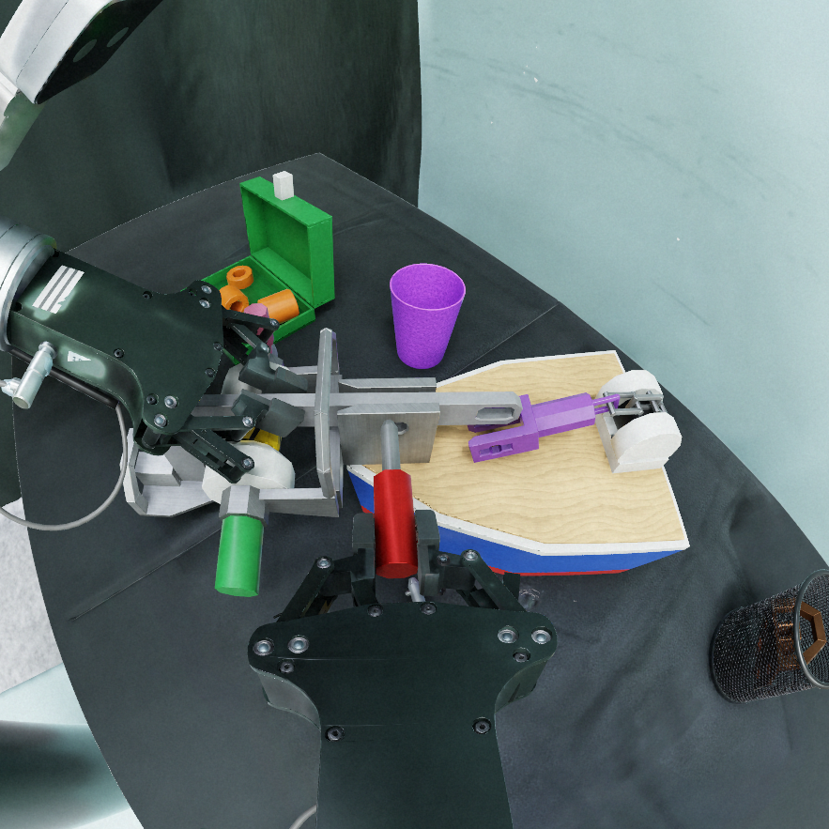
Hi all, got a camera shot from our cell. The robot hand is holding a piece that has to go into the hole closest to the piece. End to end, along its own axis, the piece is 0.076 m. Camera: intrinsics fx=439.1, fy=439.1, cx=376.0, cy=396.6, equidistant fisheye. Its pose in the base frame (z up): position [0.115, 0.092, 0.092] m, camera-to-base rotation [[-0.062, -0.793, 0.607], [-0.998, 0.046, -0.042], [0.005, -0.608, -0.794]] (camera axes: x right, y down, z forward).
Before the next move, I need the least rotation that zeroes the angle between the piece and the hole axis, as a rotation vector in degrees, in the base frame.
[0, -7, 0]
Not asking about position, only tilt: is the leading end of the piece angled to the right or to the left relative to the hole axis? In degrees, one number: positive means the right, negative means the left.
-1
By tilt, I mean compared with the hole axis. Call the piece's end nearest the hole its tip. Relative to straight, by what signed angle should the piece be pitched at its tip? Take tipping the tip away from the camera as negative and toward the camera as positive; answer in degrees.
+7°
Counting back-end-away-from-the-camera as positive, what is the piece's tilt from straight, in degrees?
-7 degrees
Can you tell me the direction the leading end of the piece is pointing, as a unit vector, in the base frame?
[0.99, -0.04, -0.12]
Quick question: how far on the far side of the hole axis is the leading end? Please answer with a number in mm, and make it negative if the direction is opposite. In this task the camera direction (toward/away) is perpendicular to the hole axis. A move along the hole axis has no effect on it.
-11
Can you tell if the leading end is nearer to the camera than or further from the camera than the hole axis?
Nearer
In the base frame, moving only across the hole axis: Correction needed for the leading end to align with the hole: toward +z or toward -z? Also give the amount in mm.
10 mm -z
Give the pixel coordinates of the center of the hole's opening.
(398, 428)
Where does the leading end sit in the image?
(388, 422)
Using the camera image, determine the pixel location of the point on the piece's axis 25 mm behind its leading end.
(391, 464)
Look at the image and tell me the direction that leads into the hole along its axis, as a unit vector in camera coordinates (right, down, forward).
[-0.02, -0.80, 0.60]
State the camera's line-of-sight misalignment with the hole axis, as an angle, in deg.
57
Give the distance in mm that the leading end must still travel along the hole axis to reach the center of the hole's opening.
3 mm
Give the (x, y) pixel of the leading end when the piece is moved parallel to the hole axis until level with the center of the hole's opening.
(388, 416)
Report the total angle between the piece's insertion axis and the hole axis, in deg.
7
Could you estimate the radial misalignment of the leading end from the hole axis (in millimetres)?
11
